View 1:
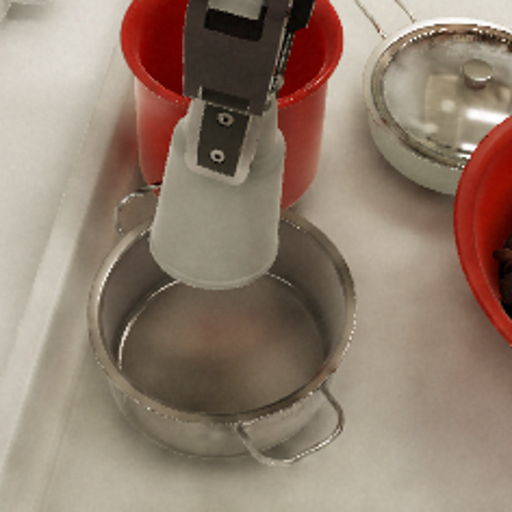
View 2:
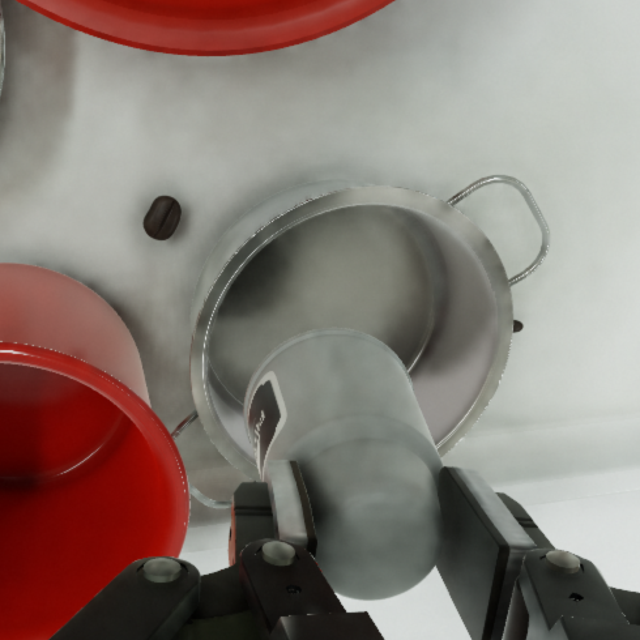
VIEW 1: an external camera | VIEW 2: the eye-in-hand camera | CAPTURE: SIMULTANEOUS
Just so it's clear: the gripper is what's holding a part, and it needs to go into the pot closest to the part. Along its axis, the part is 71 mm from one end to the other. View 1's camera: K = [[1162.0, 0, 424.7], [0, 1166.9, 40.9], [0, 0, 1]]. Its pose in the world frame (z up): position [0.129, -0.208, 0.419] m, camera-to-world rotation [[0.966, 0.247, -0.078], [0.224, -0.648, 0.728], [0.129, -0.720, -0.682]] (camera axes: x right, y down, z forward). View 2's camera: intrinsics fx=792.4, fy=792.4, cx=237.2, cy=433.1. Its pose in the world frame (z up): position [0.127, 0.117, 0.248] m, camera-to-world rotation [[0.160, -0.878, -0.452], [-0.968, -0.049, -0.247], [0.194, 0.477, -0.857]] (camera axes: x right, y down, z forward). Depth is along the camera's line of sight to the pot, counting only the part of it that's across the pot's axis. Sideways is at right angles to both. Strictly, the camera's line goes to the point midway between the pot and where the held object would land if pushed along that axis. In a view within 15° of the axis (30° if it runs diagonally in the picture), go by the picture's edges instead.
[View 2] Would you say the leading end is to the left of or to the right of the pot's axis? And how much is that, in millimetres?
14.6 mm left
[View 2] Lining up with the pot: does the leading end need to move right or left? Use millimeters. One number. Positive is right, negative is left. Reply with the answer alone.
14.6
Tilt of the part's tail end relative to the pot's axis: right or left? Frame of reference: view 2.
Left
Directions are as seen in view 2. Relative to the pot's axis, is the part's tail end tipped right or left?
Left
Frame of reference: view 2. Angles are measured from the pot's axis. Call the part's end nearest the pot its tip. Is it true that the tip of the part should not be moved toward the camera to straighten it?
No
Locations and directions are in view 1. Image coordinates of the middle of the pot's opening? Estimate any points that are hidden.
(224, 301)
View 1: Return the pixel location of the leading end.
(214, 242)
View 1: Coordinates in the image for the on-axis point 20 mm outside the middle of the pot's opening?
(225, 269)
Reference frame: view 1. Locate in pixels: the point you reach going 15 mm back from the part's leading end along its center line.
(218, 213)
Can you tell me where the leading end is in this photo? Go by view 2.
(328, 408)
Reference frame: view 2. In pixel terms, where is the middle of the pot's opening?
(355, 358)
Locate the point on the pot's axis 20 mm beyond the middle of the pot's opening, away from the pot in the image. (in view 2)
(379, 387)
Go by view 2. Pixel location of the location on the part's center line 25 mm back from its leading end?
(341, 448)
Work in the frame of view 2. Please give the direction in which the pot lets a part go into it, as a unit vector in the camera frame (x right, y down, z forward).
[-0.19, -0.48, 0.86]
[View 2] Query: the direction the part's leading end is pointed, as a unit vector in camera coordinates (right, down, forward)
[-0.03, -0.42, 0.91]
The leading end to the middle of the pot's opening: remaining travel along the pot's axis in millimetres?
17.0 mm
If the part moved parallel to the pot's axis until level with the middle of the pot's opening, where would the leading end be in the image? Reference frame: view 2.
(311, 382)
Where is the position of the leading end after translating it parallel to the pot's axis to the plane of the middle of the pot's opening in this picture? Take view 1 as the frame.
(213, 269)
